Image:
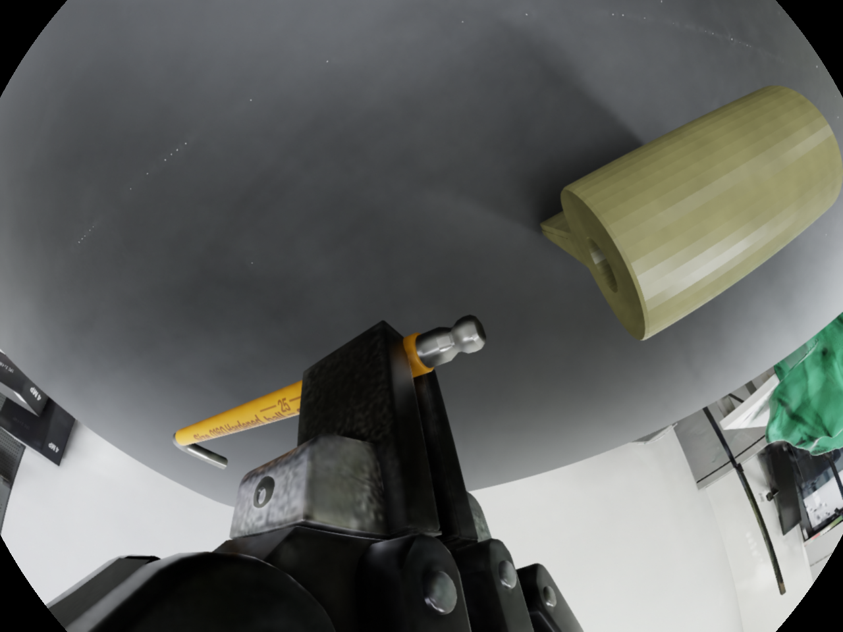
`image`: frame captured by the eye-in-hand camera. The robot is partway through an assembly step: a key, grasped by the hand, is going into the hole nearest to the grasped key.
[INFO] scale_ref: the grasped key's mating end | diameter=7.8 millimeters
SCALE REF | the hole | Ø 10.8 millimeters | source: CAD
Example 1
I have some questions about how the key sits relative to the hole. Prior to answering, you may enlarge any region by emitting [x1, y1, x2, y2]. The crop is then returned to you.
[370, 150, 670, 450]
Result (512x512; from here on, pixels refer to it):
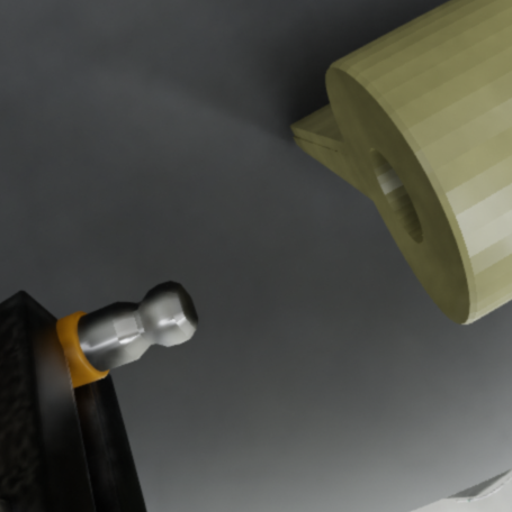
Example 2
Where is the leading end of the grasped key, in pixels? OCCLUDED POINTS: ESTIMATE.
[189, 305]
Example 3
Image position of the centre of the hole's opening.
[396, 196]
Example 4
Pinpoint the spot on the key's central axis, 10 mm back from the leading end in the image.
[104, 339]
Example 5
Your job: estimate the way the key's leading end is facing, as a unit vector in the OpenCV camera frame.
[0.83, -0.37, -0.41]
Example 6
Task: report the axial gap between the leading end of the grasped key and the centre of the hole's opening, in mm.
24
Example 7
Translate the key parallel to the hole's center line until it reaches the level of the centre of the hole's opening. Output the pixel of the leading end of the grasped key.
[402, 192]
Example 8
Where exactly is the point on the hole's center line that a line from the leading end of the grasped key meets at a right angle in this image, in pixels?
[195, 303]
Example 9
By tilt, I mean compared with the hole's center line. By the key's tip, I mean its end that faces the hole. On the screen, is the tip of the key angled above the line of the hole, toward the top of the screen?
No
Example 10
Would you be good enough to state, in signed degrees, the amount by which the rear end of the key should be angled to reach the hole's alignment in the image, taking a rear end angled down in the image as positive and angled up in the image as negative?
+4.8°
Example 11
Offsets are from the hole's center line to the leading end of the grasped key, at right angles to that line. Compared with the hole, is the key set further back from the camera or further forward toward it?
Further forward
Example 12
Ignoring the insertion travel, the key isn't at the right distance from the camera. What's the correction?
Move it farther from the camera.
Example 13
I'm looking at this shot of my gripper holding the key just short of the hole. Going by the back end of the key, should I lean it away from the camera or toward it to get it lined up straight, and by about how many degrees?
Toward the camera, 3.7°
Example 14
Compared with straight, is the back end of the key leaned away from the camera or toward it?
Away from the camera
